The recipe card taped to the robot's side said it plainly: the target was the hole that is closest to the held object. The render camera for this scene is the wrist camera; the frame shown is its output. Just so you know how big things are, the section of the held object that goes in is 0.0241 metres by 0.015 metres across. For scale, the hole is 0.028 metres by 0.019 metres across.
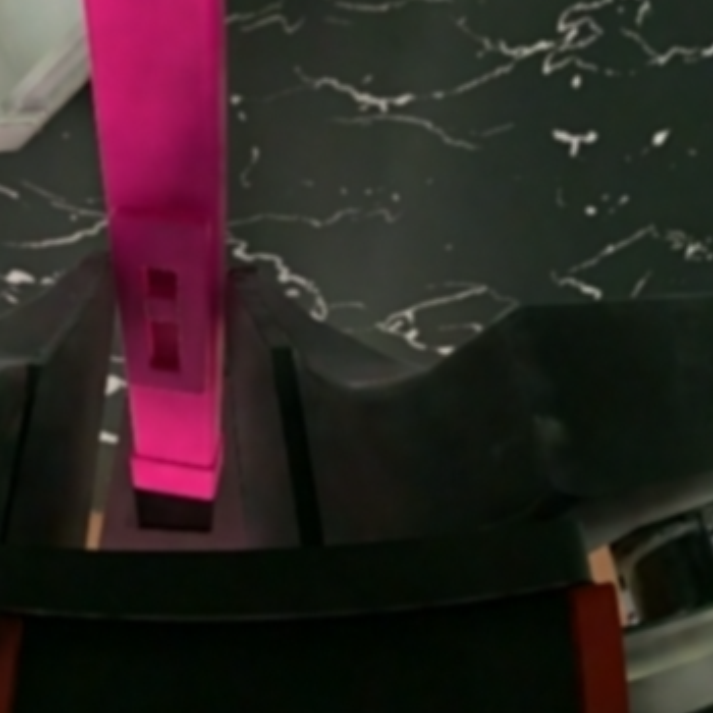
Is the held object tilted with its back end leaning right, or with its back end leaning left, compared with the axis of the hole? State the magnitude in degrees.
right, 1 deg
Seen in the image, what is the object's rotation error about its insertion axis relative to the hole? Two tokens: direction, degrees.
clockwise 7
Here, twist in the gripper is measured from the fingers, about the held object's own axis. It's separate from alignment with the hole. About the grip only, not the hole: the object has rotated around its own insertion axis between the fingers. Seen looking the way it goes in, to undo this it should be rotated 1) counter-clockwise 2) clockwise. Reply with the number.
1
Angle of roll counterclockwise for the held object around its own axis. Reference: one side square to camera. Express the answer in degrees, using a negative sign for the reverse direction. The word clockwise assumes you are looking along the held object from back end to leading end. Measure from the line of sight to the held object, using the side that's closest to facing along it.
-13
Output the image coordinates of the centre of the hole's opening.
[170, 505]
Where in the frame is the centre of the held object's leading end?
[178, 474]
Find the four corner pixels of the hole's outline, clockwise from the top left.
[131, 478], [216, 482], [212, 533], [123, 527]
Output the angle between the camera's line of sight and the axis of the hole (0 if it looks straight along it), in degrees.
29 deg
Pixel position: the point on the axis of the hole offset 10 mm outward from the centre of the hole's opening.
[169, 490]
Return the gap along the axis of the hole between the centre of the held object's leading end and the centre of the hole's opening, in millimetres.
19 mm
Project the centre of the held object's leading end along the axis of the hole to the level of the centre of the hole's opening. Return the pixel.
[179, 504]
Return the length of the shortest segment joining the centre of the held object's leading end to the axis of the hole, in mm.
3 mm
